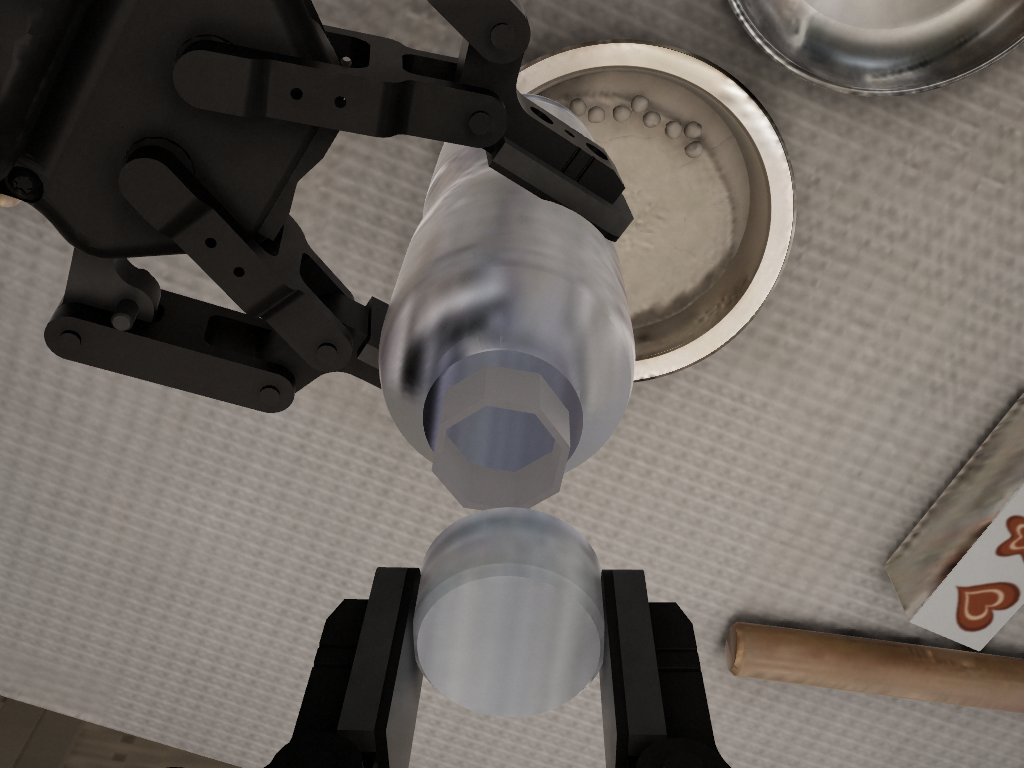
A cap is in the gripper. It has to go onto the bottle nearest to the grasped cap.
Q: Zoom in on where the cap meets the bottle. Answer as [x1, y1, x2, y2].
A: [360, 390, 710, 740]
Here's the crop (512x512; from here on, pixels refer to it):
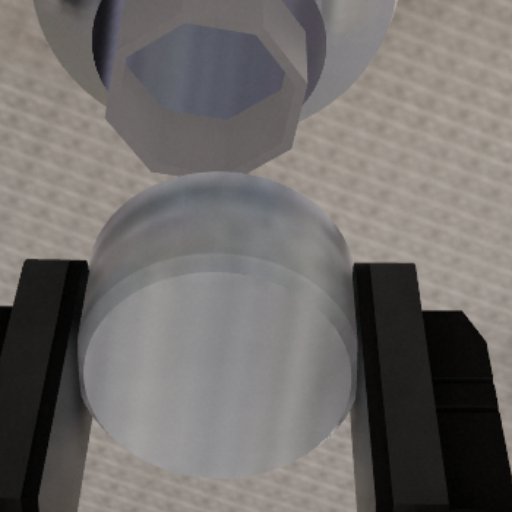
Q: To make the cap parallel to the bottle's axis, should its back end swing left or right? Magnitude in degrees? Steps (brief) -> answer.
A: Leading end at (221, 282)
10 mm back along its center line: (219, 338)
If it were straight, that would be at (218, 339)
The difference has a component of 0.6 px right
At about 8.95 px/mm, that's 0.6 / 8.95 = 0.1 mm
Its back end leans asin(0.1 / 10) = 1° that way, so its leading end points left
=> Left, 1°
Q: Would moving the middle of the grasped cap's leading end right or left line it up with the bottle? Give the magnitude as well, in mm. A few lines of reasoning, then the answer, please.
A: Leading end at (221, 282), bottle at (204, 100)
Gap along the axis ≈ 20.8 mm
Pushed straight on, it lands at (226, 178)
Its miss has a component of 27.2 px right
Scale that way ≈ 7.84 px/mm
Offset = 27.2 / 7.84 = 3.5 mm
=> Left, 3.5 mm
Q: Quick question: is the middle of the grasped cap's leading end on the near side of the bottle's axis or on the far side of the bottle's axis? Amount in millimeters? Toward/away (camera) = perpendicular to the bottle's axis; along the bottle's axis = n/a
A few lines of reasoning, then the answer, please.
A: Leading end at (221, 282), bottle at (204, 100)
Gap along the axis ≈ 20.8 mm
Pushed straight on, it lands at (226, 178)
Its miss has a component of 75.9 px to the far side
Scale that way ≈ 6.52 px/mm
Offset = 75.9 / 6.52 = 11.6 mm
=> Far side, 11.6 mm
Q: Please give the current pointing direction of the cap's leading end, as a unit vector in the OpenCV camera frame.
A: [0.03, -0.47, 0.88]
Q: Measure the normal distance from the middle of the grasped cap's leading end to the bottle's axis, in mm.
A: 12.1 mm
